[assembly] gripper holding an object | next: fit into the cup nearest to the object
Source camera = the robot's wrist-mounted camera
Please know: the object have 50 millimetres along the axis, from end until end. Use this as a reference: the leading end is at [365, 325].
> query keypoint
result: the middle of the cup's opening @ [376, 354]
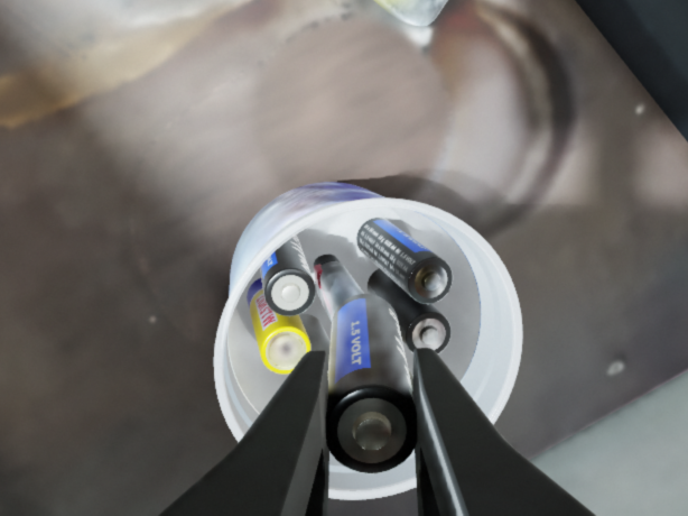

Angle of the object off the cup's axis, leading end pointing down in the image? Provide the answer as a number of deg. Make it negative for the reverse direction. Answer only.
3

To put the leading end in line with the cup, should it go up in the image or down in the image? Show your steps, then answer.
Leading end at [365, 325], cup at [376, 354]
Gap along the axis ≈ 28.3 mm
Pushed straight in, it lands at [339, 284]
Its miss has a component of 73.2 px up in the image
Scale that way ≈ 3.76 px/mm
Offset = 73.2 / 3.76 = 19.5 mm
Final answer: down

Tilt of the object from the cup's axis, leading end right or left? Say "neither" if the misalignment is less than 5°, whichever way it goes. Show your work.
Leading end at [365, 325]
50 mm back along its center line: [372, 434]
If it were straight, that would be at [441, 444]
The difference has a component of 68.2 px left
At about 6.58 px/mm, that's 68.2 / 6.58 = 10.4 mm
Its rear end leans asin(10.4 / 50) = 12° that way, so its leading end points right
Final answer: right
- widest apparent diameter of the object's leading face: 67 px
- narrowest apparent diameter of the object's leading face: 64 px
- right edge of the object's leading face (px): [398, 324]
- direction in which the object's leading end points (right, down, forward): [-0.03, -0.14, 0.99]
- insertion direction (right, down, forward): [-0.24, -0.18, 0.95]
